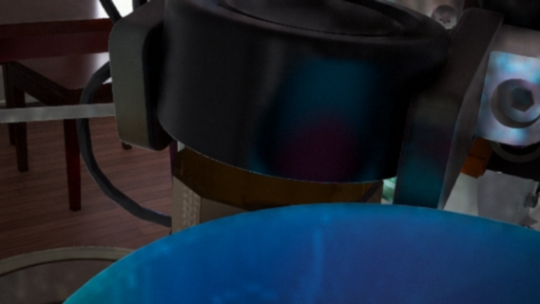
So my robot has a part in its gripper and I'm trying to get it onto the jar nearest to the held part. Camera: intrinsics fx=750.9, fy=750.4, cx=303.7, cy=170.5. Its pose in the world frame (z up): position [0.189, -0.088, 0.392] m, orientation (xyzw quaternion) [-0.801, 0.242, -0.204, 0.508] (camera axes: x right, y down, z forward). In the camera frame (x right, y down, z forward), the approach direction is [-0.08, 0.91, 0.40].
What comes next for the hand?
Tilt the part's tail end 4° left, pivoting on its lower end. Shift the part 1.9 mm left and 8.9 mm to the far side. Then push it straight on.
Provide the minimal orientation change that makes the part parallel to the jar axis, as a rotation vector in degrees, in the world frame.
[-2, -3, 0]
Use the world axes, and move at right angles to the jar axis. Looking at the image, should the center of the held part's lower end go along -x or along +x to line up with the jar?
+x
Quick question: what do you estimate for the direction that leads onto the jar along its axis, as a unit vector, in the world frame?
[0.00, 0.00, -1.00]
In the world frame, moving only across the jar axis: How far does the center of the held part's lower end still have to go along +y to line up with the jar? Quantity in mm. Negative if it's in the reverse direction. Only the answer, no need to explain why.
+8.2
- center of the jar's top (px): (279, 166)
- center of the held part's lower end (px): (293, 125)
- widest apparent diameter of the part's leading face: 273 px
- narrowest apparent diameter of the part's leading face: 93 px
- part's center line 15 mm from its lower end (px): (307, 35)
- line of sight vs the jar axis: 67°
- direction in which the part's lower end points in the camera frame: [-0.16, 0.91, 0.40]
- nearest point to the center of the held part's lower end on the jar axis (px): (283, 107)
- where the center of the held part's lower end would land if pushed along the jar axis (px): (288, 188)
